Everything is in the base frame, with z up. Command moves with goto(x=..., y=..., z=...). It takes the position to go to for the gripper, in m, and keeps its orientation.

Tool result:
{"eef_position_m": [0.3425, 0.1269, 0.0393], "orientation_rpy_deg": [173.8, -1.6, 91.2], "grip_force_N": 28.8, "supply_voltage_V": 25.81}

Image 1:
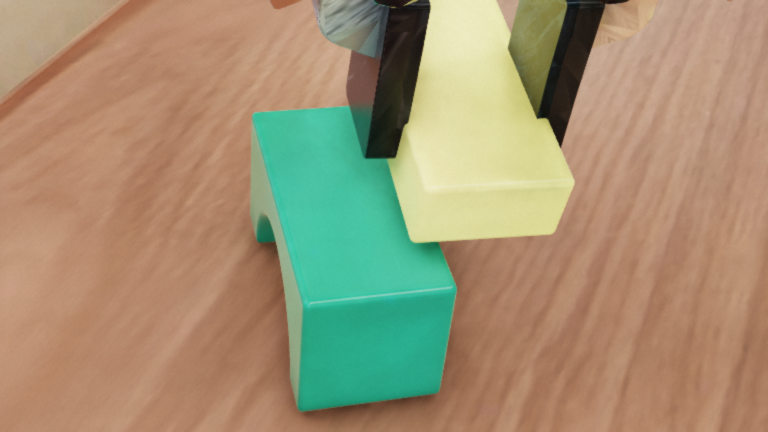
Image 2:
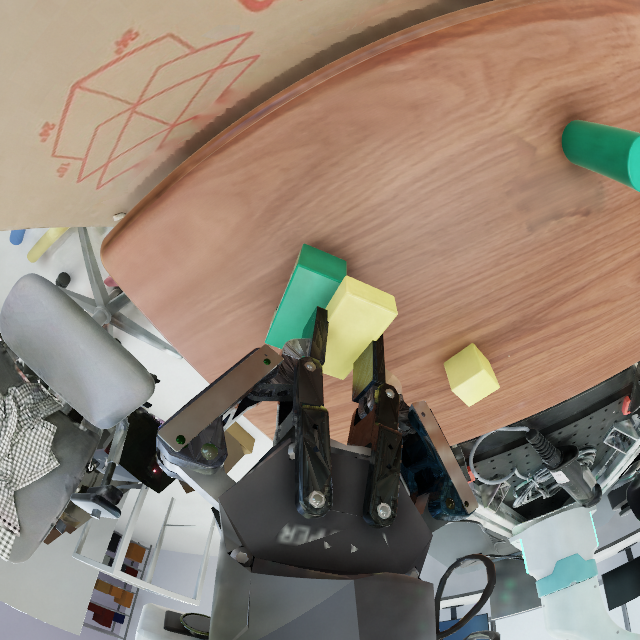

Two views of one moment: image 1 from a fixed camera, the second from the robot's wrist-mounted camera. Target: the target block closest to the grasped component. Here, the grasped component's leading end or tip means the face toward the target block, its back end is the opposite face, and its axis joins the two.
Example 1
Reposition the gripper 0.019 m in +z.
goto(x=0.3425, y=0.1269, z=0.0583)
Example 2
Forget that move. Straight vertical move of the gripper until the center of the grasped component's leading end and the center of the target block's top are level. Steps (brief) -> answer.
Now at [0.3425, 0.1269, 0.0393]
Move by [0.0000, 0.0000, -0.0054]
x: 0.3425 + 0.0000 = 0.3425
y: 0.1269 + 0.0000 = 0.1269
z: 0.0393 - 0.0054 = 0.0339
Final answer: goto(x=0.3425, y=0.1269, z=0.0339)
